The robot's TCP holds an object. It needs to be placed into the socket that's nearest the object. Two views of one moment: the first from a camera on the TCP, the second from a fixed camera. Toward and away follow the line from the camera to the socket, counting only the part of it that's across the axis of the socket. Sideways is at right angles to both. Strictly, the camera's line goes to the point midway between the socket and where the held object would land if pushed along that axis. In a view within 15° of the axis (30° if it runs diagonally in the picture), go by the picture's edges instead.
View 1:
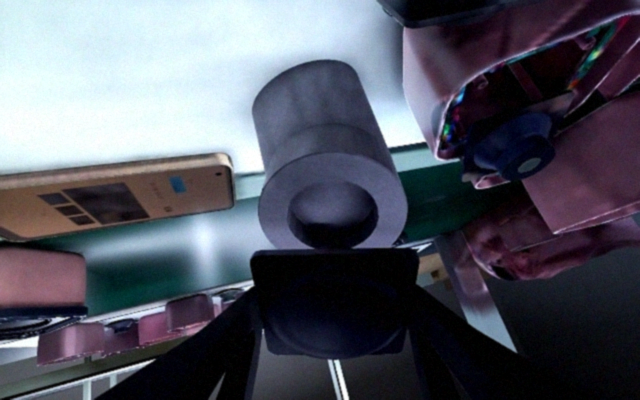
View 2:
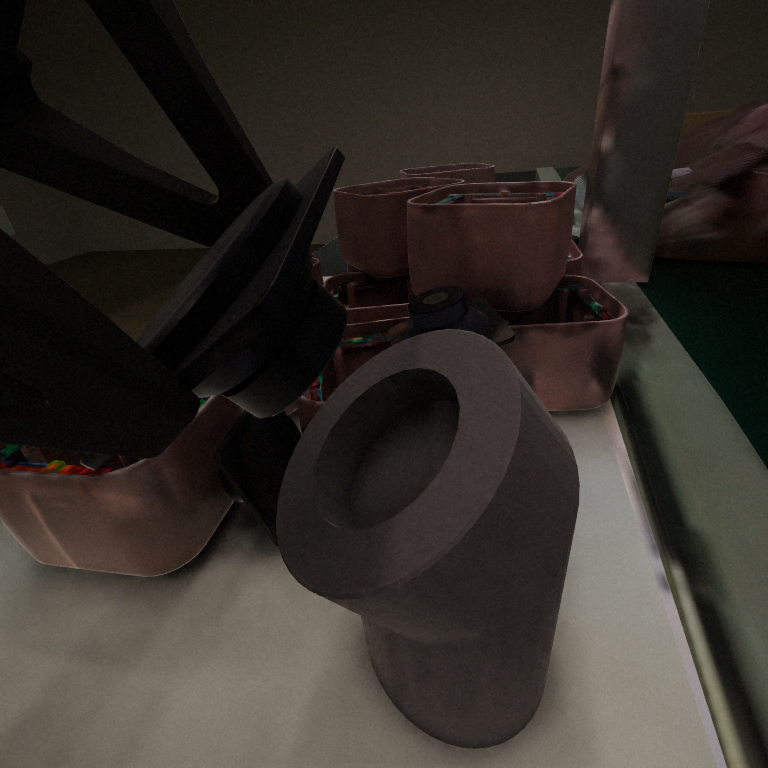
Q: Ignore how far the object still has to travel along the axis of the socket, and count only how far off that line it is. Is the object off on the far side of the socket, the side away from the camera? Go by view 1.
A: Yes
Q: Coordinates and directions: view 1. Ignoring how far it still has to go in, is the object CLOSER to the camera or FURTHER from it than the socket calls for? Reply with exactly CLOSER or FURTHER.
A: FURTHER
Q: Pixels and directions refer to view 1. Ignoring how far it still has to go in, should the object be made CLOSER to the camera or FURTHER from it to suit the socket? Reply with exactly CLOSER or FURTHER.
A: CLOSER
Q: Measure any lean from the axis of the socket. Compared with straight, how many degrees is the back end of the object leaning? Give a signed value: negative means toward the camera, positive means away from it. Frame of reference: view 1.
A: -4°
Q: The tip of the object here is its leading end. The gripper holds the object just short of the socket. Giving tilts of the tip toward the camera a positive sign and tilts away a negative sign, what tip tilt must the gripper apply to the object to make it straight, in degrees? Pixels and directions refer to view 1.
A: +4°
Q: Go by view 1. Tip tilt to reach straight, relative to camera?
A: 4° toward the camera.
